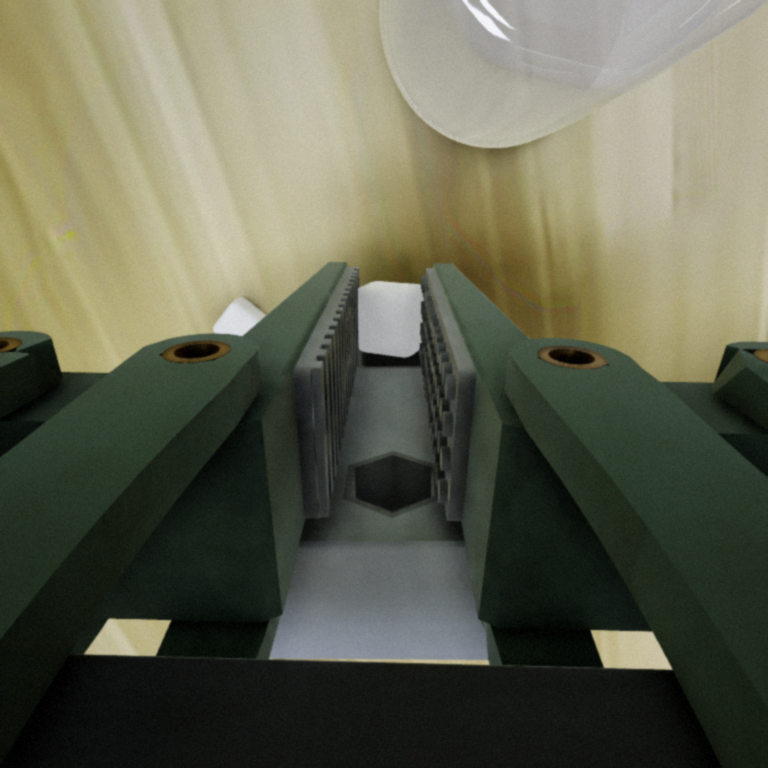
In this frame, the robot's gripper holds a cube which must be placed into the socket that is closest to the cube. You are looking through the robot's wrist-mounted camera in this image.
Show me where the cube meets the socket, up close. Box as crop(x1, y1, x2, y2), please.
crop(300, 270, 460, 430)
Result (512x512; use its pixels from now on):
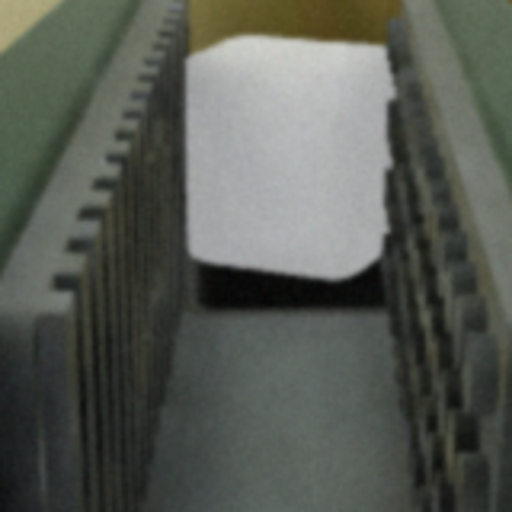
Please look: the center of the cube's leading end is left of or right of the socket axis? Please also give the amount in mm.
left, 0.7 mm
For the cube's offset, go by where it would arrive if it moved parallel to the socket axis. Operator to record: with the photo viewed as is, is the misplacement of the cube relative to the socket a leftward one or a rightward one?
Leftward
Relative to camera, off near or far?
Near
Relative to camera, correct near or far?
Far
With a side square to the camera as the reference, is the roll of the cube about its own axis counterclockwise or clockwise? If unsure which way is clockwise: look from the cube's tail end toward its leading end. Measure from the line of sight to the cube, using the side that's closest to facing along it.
clockwise
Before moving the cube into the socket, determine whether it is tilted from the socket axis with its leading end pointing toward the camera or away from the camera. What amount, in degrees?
0°
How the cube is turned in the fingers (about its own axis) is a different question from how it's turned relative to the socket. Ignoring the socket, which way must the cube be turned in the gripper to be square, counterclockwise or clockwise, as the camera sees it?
It must be turned counterclockwise in the gripper.
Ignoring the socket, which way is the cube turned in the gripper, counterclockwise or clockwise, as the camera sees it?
It's turned clockwise in the gripper.
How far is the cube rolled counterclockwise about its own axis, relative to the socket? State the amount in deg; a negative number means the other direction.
-24
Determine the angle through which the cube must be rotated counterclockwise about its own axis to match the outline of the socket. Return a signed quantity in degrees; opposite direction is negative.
24
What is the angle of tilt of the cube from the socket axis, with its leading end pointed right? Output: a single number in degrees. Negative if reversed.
1
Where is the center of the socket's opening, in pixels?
[302, 273]
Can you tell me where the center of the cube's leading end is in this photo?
[293, 253]
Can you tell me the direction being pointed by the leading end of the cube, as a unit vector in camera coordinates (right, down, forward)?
[0.04, 0.91, 0.42]
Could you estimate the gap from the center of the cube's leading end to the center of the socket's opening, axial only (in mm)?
3.0 mm
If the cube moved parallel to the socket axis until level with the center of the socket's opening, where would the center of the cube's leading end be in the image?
[294, 288]
